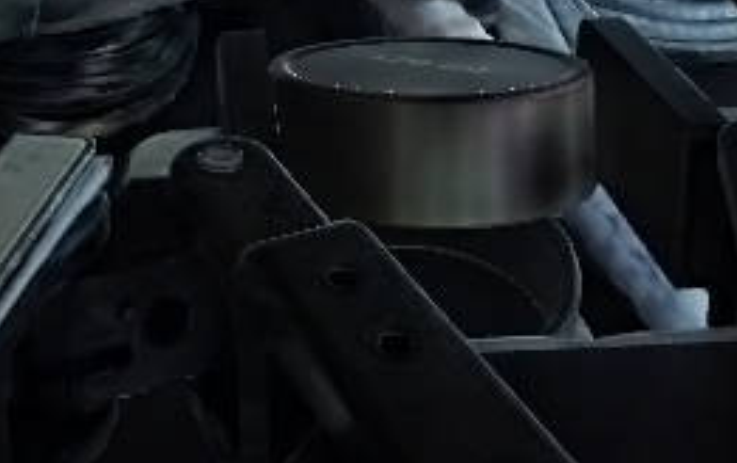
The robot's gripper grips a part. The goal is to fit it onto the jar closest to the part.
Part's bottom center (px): [430, 174]
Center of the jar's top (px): [427, 250]
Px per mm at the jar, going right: 6.7
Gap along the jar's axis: 13.9 mm
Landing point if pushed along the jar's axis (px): [425, 251]

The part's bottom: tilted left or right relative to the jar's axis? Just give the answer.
Right

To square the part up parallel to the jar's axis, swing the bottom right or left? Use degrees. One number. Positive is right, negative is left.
-5

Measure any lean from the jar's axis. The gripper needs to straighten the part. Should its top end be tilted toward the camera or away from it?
toward

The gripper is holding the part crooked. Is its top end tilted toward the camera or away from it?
away
